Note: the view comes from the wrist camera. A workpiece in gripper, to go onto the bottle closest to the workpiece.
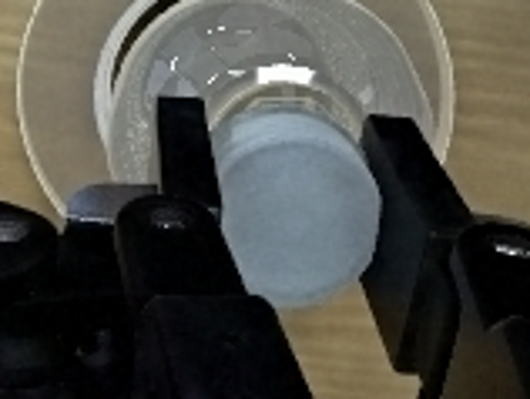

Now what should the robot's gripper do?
Swing the workpiece's tail end 5 degrees to the left and 10 degrees toward the top of the picture, pivoting on its leading end. Move the workpiece 2.2 mm to the right and 4.0 mm toward the top of the picture. Then push it straight on.
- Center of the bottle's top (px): (287, 166)
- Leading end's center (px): (275, 196)
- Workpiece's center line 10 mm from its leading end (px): (286, 219)
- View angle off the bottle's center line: 9 degrees
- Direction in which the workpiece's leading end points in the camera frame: [0.03, -0.26, 0.97]
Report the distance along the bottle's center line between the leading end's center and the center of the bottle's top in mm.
Unclear from nearly end-on: probably 0 to 11 mm. A side view would settle it.
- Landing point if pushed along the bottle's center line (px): (272, 191)
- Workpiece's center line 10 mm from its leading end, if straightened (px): (281, 207)
